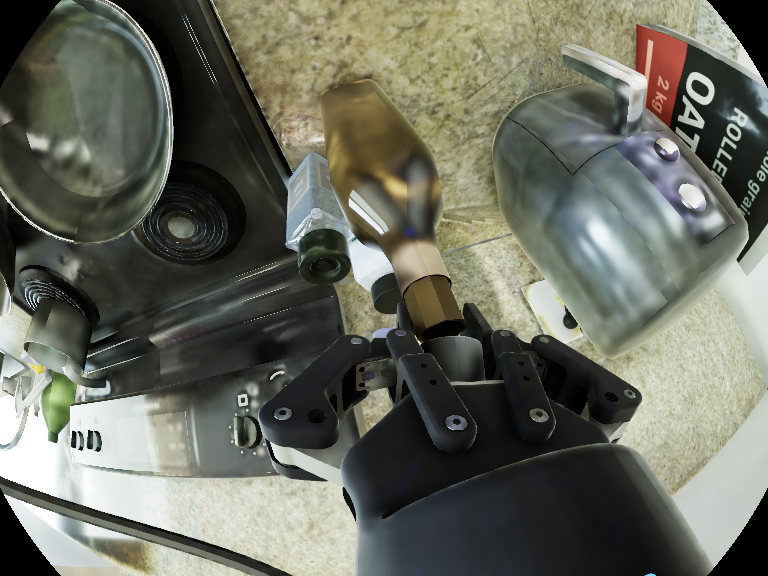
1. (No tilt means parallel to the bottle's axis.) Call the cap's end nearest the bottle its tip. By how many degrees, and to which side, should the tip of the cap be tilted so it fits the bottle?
14° to the left
